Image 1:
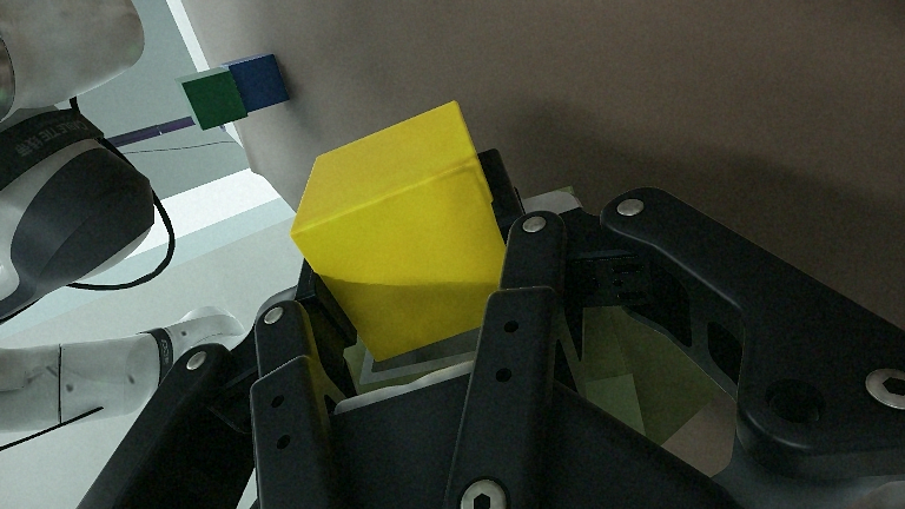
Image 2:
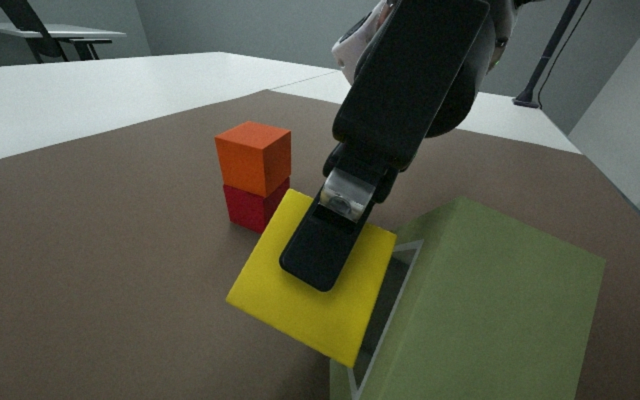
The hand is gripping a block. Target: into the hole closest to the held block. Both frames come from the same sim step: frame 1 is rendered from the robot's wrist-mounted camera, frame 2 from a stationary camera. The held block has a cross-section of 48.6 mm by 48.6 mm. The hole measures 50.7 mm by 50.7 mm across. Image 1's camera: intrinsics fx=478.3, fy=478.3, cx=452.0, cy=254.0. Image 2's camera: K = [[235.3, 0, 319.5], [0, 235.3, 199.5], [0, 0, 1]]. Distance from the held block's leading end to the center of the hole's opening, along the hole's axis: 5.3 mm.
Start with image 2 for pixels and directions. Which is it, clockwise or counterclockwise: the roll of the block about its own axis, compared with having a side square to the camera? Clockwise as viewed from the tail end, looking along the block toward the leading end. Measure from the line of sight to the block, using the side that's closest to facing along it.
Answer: counterclockwise
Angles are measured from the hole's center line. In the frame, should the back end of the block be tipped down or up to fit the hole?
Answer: up
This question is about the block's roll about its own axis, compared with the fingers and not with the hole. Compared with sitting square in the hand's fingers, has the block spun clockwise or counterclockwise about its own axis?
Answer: counterclockwise
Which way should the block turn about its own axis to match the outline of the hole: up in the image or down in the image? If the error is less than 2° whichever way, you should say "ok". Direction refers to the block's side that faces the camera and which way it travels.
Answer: down
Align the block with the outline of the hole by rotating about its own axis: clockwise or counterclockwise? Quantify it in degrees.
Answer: 9° clockwise
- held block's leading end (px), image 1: (446, 286)
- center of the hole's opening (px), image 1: (450, 296)
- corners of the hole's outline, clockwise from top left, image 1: (391, 266), (517, 232), (531, 338), (370, 373)
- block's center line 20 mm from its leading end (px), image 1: (422, 239)
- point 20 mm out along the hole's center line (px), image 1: (427, 253)
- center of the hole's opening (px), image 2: (375, 302)
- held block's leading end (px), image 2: (364, 296)
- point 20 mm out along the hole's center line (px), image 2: (335, 281)
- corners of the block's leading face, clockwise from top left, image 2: (371, 255), (398, 235), (353, 370), (338, 343)
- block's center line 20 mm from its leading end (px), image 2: (324, 276)
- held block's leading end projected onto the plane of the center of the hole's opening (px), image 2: (375, 302)
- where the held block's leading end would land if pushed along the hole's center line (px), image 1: (451, 297)
